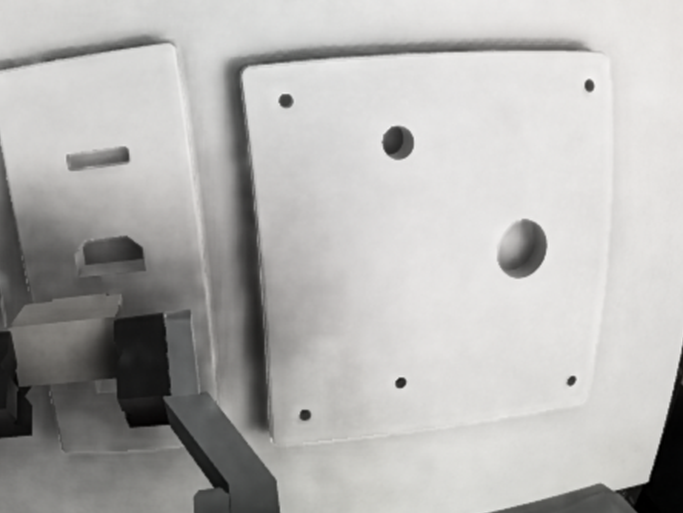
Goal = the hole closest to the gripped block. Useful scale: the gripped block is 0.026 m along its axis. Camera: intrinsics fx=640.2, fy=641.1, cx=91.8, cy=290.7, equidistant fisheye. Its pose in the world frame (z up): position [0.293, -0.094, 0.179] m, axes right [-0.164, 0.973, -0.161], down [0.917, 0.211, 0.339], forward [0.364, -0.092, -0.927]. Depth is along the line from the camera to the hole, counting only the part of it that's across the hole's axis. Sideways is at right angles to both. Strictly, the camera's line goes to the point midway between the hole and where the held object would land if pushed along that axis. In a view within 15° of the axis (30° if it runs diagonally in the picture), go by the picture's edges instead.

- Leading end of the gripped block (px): (82, 313)
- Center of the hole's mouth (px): (109, 256)
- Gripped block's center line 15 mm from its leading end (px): (73, 334)
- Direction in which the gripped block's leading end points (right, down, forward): [0.11, -0.26, 0.96]
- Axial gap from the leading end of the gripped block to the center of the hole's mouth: 30.9 mm
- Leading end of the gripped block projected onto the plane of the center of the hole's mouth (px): (102, 271)
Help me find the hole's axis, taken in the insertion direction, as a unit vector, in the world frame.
[0.00, 0.00, -1.00]
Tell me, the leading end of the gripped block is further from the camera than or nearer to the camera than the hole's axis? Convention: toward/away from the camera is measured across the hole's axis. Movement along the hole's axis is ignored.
Further
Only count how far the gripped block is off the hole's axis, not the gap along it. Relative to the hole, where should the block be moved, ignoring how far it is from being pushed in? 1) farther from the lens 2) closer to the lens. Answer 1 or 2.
2
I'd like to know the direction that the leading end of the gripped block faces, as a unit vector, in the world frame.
[0.10, -0.04, -0.99]
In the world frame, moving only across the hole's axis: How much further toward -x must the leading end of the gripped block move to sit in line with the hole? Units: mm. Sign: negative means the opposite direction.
4.6
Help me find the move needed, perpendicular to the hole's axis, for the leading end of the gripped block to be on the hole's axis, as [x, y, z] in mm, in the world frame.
[-4.6, 1.1, 0.0]
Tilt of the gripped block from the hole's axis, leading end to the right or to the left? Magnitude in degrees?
Left, 0.9 degrees
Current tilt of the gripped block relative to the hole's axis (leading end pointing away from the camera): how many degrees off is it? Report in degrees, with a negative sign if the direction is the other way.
5.9
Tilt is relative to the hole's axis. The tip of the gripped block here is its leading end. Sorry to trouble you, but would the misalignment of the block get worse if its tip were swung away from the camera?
Yes
